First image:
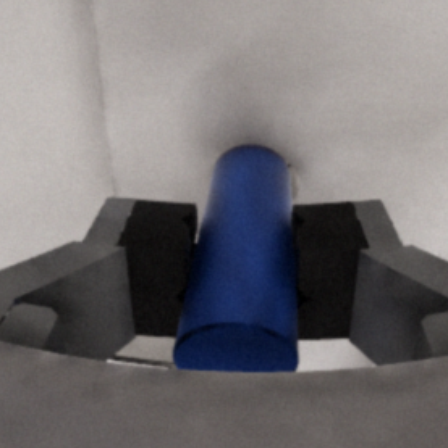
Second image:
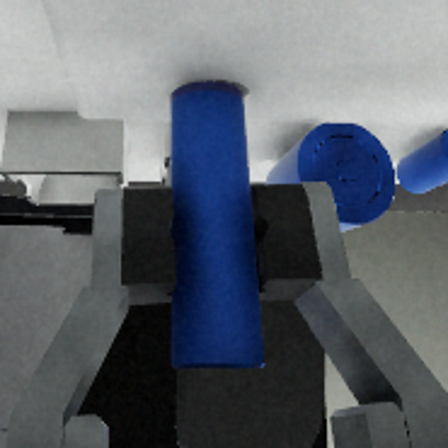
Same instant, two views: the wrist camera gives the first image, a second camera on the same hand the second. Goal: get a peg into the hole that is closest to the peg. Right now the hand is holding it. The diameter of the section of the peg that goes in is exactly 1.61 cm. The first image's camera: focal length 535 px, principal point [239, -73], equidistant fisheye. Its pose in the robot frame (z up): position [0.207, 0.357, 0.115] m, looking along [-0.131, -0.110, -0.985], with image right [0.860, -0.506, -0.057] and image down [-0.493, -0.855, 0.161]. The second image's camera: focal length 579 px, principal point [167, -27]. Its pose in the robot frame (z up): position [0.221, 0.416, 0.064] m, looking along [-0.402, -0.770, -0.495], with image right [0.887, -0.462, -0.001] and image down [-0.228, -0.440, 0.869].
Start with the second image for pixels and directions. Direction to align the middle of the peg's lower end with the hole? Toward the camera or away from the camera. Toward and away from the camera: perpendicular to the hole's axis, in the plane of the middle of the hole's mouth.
away

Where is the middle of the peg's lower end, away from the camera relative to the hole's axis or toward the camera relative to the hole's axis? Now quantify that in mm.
toward, 3.6 mm

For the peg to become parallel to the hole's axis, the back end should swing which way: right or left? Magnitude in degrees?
left, 1 degree

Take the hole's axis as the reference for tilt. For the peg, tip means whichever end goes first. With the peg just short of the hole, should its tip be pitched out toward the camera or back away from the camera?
Out toward the camera

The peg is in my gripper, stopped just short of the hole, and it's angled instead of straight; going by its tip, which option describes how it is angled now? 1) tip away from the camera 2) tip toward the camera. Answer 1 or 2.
1
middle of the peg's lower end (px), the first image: [251, 176]
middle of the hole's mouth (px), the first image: [258, 185]
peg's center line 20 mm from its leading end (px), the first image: [247, 233]
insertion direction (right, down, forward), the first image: [0.06, -0.16, 0.99]
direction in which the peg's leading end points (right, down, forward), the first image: [0.06, -0.07, 1.00]
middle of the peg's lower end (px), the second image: [206, 94]
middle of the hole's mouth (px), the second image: [211, 93]
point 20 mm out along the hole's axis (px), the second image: [215, 185]
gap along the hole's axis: 1.6 mm
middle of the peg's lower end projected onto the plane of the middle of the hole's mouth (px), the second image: [206, 88]
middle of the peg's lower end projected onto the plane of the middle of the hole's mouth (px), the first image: [251, 172]
